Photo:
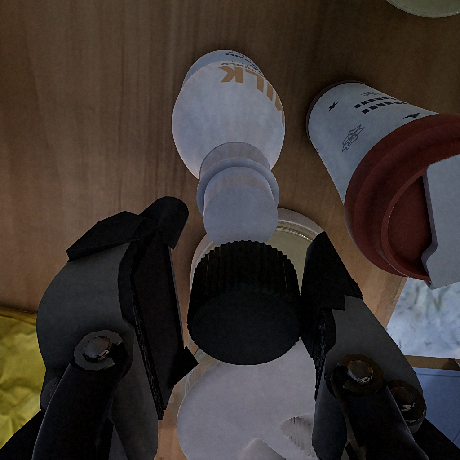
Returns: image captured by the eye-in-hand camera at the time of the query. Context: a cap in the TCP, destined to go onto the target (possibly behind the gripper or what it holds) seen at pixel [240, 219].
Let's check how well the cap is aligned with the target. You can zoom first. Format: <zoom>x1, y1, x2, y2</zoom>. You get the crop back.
<zoom>130, 140, 400, 410</zoom>
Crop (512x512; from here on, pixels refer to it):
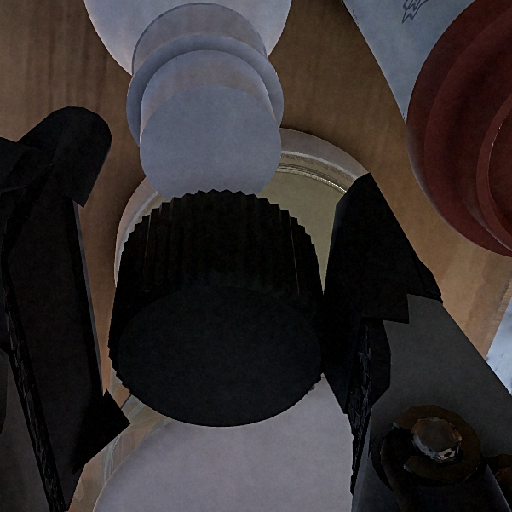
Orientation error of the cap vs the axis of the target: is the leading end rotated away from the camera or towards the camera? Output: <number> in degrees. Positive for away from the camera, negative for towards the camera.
-4
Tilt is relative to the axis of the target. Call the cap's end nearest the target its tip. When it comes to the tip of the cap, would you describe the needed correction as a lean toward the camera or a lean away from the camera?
Away
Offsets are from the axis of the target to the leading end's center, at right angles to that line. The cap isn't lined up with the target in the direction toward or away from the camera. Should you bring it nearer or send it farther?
Nearer
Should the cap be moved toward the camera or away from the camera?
toward the camera
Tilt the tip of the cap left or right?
Left
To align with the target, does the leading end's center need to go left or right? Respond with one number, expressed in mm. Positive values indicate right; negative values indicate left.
1
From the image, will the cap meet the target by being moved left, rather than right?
No
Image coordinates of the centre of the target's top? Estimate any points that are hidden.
(210, 151)
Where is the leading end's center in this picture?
(218, 268)
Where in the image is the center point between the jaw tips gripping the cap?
(219, 214)
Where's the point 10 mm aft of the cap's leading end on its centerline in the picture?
(218, 313)
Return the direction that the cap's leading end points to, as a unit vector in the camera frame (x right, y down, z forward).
[0.03, -0.56, 0.83]
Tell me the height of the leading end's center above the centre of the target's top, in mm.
25
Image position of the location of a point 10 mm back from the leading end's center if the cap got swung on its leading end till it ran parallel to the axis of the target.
(223, 308)
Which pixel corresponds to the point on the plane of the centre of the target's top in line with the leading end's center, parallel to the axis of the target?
(209, 188)
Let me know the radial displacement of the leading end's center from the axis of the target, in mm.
8
